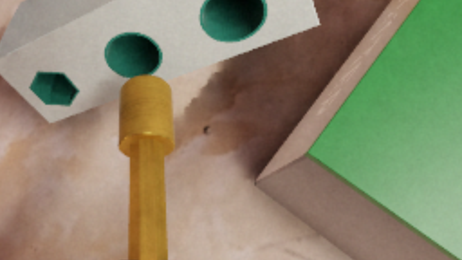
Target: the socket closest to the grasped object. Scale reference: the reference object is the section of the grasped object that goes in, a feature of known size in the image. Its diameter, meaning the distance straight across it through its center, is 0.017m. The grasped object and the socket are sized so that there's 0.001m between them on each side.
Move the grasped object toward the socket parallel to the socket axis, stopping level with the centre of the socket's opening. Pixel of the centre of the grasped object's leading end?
(149, 53)

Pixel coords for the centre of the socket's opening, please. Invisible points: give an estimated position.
(133, 56)

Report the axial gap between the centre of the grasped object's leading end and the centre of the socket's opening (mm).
18

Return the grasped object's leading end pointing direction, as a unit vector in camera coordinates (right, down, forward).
[0.02, -0.86, 0.51]

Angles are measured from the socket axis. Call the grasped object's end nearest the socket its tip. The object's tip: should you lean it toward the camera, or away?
away

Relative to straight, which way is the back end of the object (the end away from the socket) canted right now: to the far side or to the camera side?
Far side

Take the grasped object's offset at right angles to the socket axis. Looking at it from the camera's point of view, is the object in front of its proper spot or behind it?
front

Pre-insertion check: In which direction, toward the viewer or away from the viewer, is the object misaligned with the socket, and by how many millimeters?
Toward the viewer, 2 mm

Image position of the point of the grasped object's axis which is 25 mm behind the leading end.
(146, 156)

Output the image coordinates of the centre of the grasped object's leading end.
(145, 88)

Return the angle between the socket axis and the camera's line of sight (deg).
39

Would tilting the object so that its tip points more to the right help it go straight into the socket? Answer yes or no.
yes

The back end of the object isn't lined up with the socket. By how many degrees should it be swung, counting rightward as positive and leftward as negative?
-6°
